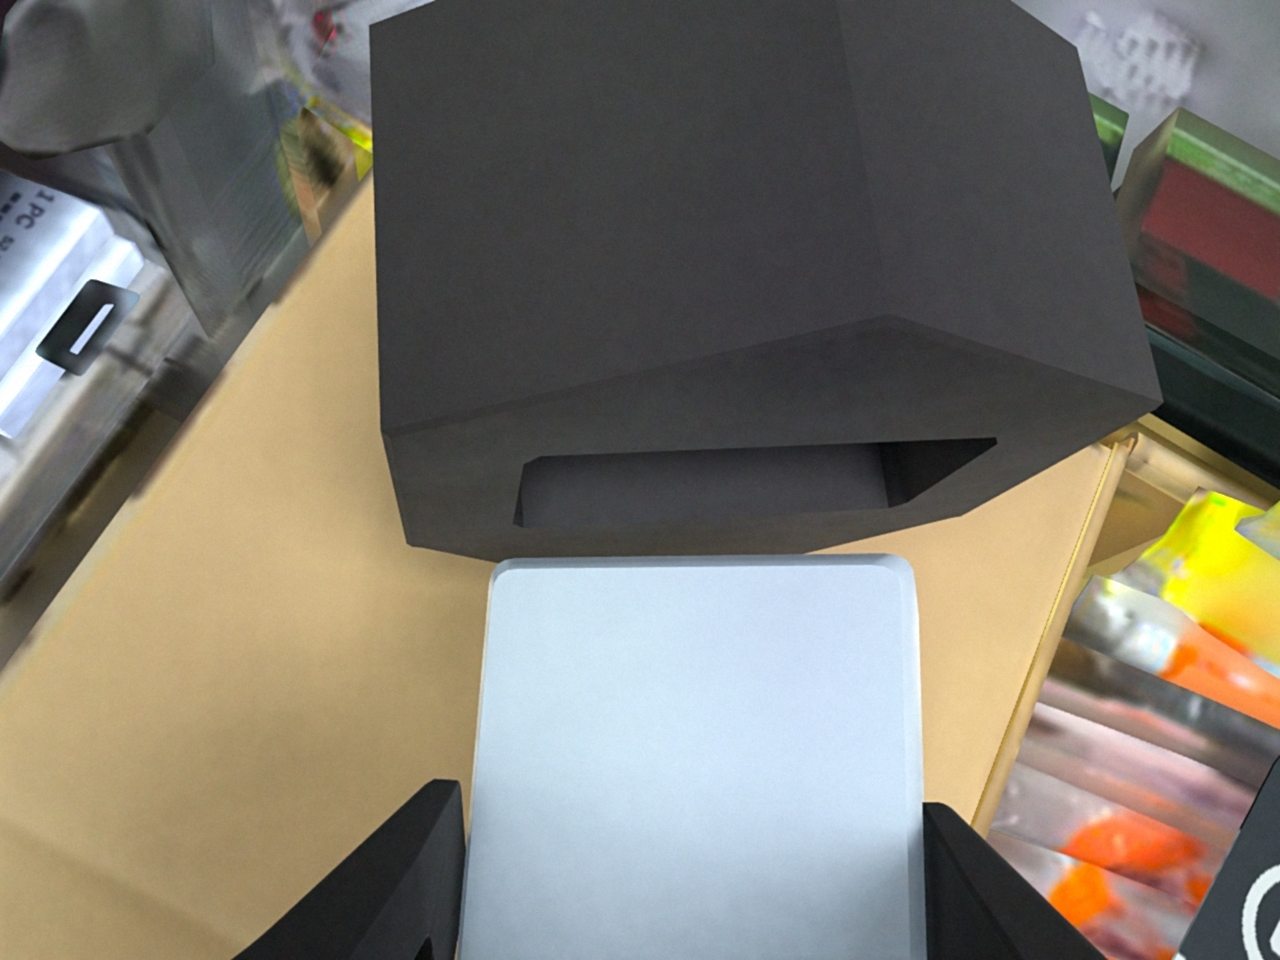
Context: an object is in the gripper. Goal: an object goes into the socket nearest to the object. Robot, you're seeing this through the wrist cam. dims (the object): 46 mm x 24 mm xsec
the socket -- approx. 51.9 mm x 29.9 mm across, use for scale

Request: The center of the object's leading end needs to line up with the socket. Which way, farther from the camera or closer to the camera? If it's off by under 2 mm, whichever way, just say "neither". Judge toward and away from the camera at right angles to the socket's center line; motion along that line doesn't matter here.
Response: neither

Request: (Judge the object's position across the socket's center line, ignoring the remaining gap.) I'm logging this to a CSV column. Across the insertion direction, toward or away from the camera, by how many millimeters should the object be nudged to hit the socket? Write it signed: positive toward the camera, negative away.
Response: 1.2

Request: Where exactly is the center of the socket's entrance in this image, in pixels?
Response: (740, 486)

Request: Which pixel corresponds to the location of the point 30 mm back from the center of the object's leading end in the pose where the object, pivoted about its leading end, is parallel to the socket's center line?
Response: (741, 844)

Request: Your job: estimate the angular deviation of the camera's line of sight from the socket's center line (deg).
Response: 75°

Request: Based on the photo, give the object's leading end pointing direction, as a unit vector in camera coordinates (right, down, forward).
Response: [0.04, -0.96, 0.28]

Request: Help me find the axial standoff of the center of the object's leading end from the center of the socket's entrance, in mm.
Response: 9.3 mm

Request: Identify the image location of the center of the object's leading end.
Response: (710, 571)

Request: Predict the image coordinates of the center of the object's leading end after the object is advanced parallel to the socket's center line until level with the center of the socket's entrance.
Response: (701, 493)

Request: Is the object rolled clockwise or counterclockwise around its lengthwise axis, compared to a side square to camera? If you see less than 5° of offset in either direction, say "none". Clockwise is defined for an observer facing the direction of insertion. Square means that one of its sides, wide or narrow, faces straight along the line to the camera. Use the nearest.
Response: Counterclockwise

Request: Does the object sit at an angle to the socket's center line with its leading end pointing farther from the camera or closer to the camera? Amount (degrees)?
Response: Farther, 1°

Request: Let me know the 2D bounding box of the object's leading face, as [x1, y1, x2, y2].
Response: [491, 545, 913, 590]

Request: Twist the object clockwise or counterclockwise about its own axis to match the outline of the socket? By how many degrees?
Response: Clockwise, 25°

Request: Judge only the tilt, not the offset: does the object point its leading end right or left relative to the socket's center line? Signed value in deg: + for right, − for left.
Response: 8

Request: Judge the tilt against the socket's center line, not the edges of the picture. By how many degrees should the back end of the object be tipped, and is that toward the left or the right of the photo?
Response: 8°, toward the right.

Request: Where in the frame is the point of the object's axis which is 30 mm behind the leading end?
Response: (702, 845)

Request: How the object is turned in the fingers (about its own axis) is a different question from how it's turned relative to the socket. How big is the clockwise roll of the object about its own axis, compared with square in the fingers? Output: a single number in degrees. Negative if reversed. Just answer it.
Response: -14
